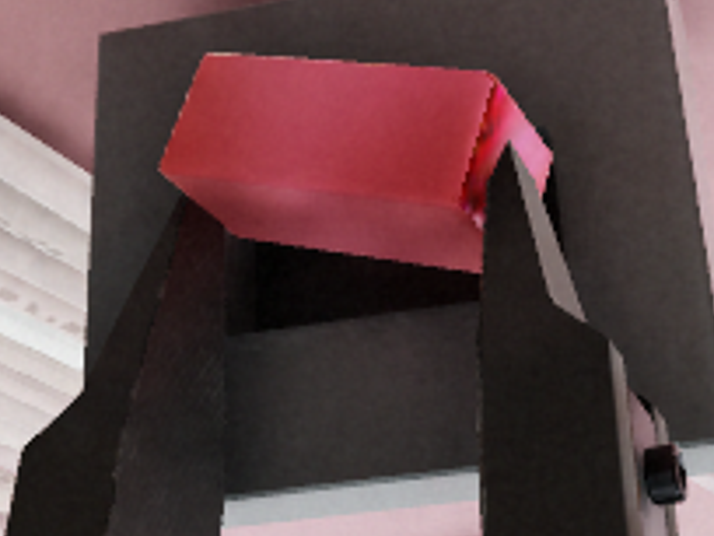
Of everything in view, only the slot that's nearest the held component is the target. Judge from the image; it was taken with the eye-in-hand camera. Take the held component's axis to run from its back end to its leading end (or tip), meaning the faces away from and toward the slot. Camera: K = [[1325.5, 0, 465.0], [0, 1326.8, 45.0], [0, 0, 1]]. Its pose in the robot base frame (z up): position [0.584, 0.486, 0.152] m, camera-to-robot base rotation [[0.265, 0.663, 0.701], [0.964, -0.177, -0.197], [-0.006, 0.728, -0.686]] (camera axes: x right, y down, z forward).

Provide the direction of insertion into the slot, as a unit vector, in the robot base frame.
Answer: [0.95, 0.00, -0.32]

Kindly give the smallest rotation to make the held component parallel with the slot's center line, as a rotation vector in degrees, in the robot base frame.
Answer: [-2, 9, -6]

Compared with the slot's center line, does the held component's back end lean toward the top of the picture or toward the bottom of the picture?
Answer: up

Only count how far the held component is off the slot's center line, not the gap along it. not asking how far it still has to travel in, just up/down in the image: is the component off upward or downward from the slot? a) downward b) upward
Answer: b

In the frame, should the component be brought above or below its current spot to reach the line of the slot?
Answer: Below

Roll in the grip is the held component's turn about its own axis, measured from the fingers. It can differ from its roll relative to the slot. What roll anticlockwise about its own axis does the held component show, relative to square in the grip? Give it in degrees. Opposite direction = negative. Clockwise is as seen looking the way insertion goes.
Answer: -20

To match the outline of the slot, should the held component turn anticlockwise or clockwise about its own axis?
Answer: anticlockwise

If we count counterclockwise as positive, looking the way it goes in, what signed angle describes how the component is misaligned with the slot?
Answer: -19°

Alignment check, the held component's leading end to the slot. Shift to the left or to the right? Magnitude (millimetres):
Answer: left, 2.9 mm

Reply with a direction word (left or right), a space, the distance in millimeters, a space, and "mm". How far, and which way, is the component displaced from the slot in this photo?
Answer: right 2.9 mm

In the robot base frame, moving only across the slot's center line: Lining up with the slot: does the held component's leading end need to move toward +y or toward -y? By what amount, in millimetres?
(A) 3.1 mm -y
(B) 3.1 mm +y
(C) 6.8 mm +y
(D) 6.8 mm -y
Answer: A

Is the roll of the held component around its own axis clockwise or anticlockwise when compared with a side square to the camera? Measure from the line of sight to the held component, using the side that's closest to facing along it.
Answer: anticlockwise

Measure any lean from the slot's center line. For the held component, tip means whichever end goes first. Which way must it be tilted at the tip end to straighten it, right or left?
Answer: left
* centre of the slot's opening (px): (383, 231)
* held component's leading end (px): (390, 198)
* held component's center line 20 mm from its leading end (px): (315, 123)
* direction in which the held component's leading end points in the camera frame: [0.37, 0.50, 0.78]
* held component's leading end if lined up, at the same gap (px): (366, 216)
